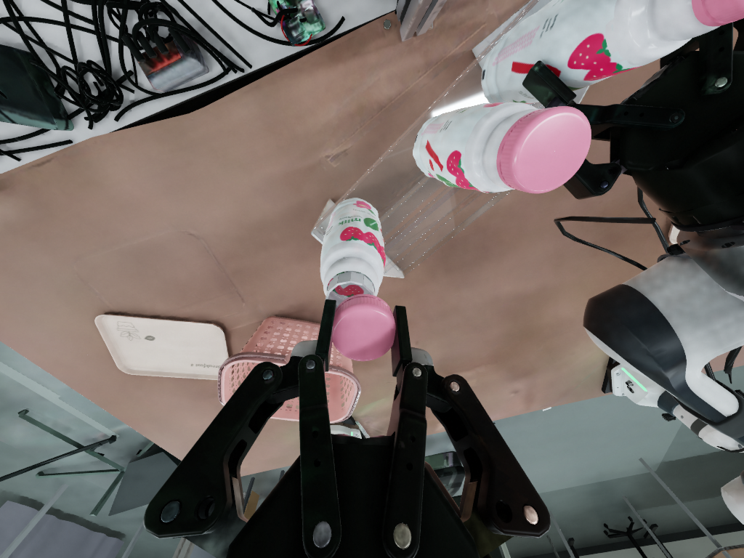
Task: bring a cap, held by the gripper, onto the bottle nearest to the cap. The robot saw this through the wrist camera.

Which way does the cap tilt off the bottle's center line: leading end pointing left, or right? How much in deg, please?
0°

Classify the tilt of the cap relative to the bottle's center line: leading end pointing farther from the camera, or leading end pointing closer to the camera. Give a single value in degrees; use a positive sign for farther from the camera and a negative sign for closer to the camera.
10

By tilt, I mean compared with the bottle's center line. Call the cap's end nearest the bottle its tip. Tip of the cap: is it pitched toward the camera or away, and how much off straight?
Away, 10°

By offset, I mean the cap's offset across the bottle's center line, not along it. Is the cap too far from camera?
Yes

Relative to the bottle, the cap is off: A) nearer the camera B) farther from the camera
B

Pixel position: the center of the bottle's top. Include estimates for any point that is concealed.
(350, 302)

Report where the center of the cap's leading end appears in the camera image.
(363, 321)

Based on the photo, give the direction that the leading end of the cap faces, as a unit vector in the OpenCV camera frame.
[-0.05, -0.33, 0.94]

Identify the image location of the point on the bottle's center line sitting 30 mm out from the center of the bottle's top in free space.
(348, 333)

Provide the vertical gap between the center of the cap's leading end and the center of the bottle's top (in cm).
1.09 cm

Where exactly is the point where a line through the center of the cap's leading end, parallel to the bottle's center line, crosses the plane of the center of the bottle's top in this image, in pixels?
(363, 311)

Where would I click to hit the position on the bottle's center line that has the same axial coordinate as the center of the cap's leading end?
(349, 312)
